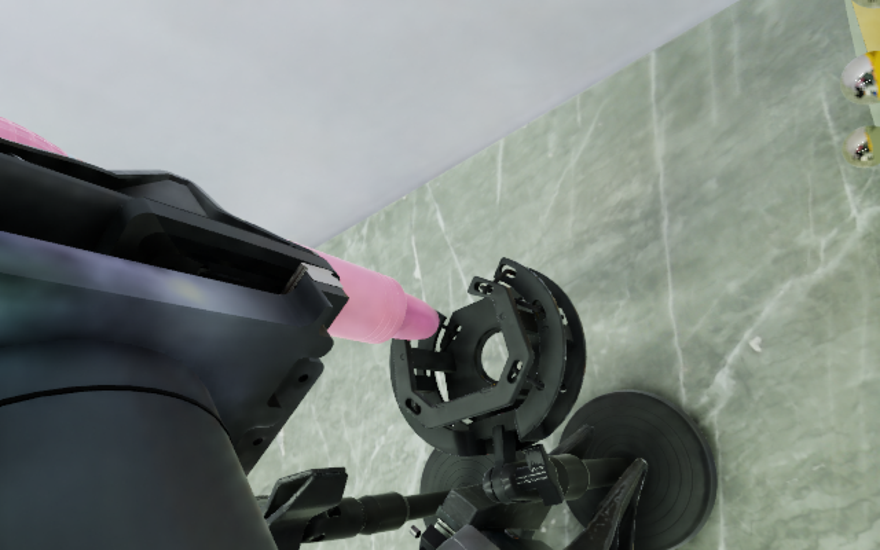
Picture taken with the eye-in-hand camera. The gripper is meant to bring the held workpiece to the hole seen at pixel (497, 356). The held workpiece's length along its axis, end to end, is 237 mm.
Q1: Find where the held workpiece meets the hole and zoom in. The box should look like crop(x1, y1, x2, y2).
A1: crop(310, 210, 550, 450)
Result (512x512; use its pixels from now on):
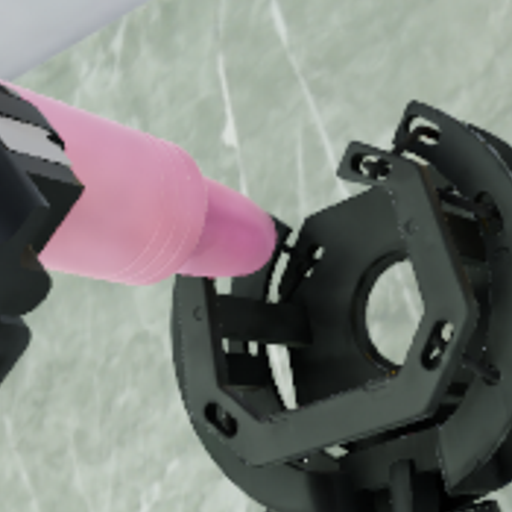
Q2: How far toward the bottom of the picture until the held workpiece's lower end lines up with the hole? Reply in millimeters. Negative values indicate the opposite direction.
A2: +8.5
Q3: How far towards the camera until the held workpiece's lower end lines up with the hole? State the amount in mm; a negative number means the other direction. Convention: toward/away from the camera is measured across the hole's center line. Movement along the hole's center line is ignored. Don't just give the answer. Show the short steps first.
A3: Leading end at (250, 241), hole at (401, 312)
Gap along the axis ≈ 45.4 mm
Pushed straight in, it lands at (352, 267)
Its miss has a component of 57.5 px further from the camera
Scale that way ≈ 3.2 px/mm
Offset = 57.5 / 3.2 = 18.0 mm
=> +18.0
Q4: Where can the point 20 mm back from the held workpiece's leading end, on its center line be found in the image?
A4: (197, 226)
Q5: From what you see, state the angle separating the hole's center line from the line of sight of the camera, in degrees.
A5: 31°
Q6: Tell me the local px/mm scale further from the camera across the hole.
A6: 3.3
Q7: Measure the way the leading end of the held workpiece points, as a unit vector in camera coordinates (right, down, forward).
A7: [0.59, 0.23, 0.77]
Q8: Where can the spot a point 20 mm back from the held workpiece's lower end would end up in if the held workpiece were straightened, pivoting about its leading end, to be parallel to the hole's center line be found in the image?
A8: (197, 227)
